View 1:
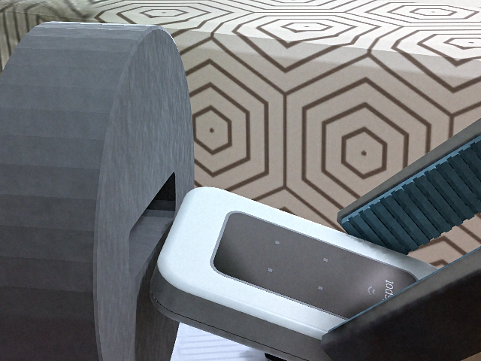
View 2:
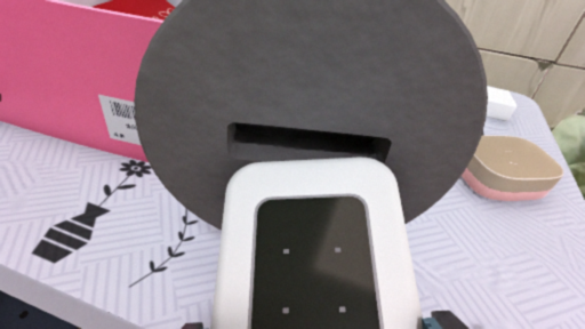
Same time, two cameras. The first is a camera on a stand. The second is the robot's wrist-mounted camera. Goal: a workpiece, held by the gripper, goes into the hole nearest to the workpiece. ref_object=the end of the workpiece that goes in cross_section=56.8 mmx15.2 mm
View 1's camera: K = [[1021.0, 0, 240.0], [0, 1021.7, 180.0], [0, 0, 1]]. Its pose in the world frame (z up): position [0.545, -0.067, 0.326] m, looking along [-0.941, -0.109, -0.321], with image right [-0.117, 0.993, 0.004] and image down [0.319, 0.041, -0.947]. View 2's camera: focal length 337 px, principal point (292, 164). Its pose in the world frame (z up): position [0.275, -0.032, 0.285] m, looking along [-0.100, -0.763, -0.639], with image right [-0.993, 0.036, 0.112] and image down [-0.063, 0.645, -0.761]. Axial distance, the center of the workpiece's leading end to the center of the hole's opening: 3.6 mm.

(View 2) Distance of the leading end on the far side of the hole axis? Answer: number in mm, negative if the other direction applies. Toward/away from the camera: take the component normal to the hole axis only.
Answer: 5.7
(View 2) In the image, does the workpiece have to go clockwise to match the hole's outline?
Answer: Yes.
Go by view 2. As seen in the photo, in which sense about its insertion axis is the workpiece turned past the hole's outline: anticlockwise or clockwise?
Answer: anticlockwise
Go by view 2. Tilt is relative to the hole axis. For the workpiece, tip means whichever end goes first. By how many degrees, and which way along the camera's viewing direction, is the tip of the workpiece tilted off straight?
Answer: 19° toward the camera
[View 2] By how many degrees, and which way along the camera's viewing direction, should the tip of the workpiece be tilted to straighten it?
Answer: 19° away from the camera
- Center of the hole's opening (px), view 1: (154, 222)
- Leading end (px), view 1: (167, 238)
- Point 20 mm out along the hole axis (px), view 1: (218, 227)
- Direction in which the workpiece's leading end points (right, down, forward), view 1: [-0.94, -0.34, 0.00]
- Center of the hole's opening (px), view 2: (308, 148)
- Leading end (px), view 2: (309, 167)
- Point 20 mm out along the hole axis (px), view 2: (309, 187)
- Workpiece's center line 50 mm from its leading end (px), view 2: (315, 319)
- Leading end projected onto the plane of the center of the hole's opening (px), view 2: (309, 161)
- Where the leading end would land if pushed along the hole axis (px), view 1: (155, 238)
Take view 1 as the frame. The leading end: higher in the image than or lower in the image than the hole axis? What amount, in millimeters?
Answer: Lower, 4.7 mm
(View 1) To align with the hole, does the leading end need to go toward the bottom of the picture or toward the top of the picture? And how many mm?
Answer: Up, 4.7 mm
